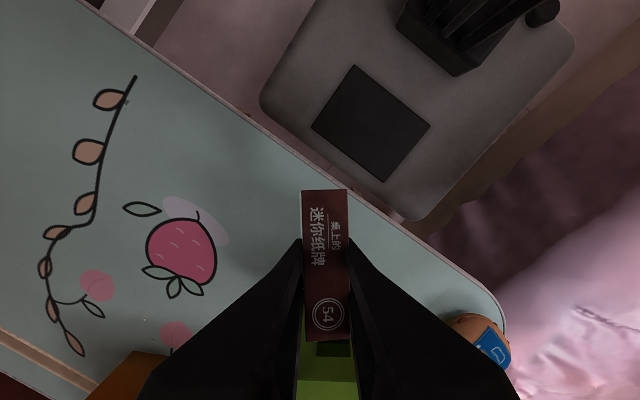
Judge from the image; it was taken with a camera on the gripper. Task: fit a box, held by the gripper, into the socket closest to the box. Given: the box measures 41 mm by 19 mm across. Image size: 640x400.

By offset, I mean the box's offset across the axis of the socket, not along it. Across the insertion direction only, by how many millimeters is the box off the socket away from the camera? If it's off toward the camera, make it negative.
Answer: -27.2 mm

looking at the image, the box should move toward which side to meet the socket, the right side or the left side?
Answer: the right side

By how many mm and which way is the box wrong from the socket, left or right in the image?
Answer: 3.6 mm left

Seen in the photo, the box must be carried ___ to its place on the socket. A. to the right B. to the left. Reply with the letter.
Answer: A

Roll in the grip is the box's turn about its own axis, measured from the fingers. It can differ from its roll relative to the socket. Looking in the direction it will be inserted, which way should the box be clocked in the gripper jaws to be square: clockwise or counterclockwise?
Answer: Clockwise

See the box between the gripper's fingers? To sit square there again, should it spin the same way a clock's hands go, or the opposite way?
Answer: It should spin the same way as a clock's hands, by 7°.

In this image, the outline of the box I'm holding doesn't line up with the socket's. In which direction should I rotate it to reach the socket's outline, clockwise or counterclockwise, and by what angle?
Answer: Clockwise, 11°.

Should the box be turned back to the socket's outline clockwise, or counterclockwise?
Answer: clockwise

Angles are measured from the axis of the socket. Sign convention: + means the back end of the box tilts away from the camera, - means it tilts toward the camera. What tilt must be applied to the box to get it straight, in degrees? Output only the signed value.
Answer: -14

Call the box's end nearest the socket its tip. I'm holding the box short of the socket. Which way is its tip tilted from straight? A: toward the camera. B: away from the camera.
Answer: A

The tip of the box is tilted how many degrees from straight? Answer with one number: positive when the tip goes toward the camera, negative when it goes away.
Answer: +14°
